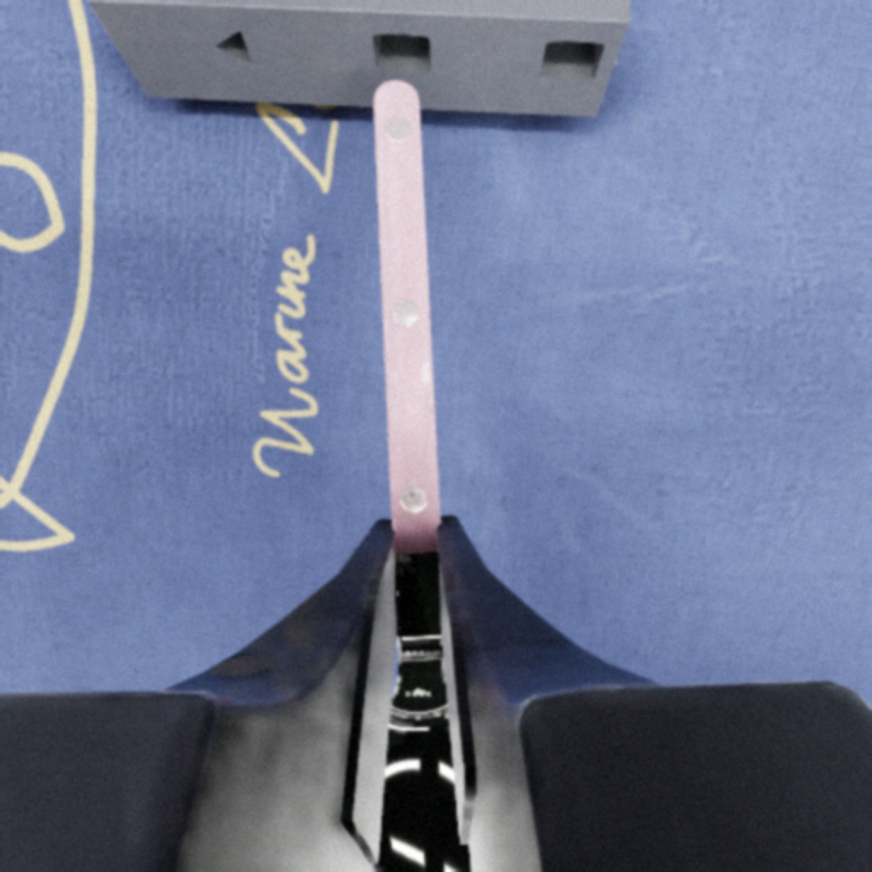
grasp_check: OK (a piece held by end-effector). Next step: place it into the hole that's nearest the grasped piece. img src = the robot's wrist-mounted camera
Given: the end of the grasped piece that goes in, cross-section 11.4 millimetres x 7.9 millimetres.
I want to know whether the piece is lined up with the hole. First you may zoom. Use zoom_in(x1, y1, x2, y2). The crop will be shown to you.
zoom_in(220, 0, 500, 280)
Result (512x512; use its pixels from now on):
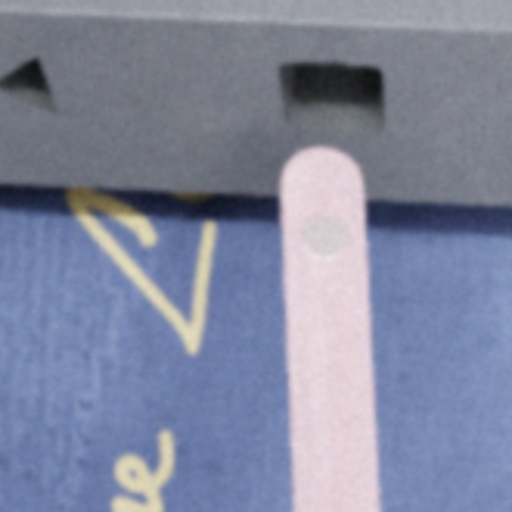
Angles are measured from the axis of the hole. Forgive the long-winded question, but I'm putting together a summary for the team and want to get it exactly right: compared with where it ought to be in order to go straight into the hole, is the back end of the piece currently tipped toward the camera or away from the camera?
Away
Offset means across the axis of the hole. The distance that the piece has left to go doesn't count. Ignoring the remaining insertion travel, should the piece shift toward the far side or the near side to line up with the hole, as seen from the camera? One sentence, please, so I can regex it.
It should shift toward the far side.
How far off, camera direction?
8.4 mm too close to the camera.
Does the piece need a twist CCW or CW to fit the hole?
It needs a 6° twist CCW.
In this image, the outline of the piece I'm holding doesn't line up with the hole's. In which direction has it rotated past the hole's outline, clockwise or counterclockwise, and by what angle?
Clockwise, 6°.
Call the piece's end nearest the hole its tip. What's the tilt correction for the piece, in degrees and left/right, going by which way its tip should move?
7° right
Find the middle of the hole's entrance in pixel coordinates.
(332, 99)
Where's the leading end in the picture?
(320, 163)
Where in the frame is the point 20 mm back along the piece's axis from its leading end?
(326, 302)
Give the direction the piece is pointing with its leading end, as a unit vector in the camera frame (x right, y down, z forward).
[-0.05, -1.00, 0.06]
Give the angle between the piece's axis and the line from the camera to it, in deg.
55
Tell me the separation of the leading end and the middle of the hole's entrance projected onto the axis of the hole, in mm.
19.4
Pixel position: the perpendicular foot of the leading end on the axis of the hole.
(323, 209)
